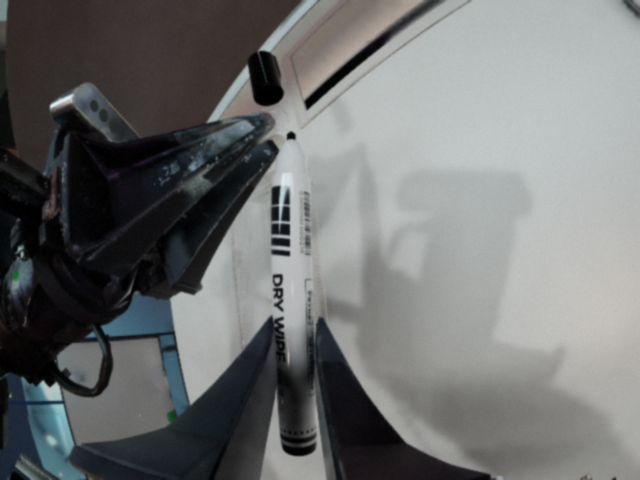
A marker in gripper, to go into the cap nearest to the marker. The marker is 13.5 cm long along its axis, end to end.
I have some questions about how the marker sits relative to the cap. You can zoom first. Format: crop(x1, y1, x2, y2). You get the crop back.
crop(220, 40, 400, 220)
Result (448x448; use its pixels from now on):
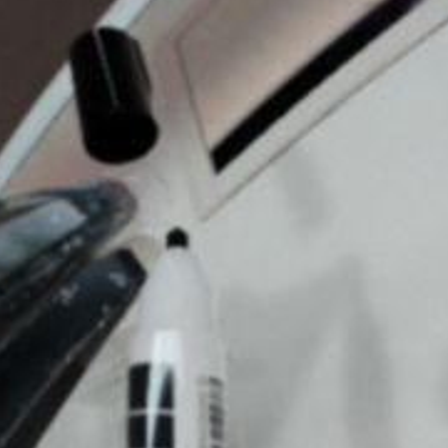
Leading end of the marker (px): (177,226)
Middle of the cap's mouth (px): (121,137)
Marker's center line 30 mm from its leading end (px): (176,387)
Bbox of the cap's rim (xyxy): [87, 111, 155, 162]
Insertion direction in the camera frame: [-0.25, -0.92, 0.30]
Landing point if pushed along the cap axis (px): (152,133)
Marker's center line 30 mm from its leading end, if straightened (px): (216,370)

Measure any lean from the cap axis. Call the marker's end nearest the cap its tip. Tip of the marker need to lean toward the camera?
No

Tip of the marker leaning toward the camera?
Yes

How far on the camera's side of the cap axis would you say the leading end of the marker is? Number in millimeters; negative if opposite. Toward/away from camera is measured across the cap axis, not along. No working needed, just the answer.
-0.9

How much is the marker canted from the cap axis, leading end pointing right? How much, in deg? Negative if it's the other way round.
13.0

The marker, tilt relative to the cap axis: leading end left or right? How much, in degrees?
Right, 13.0°
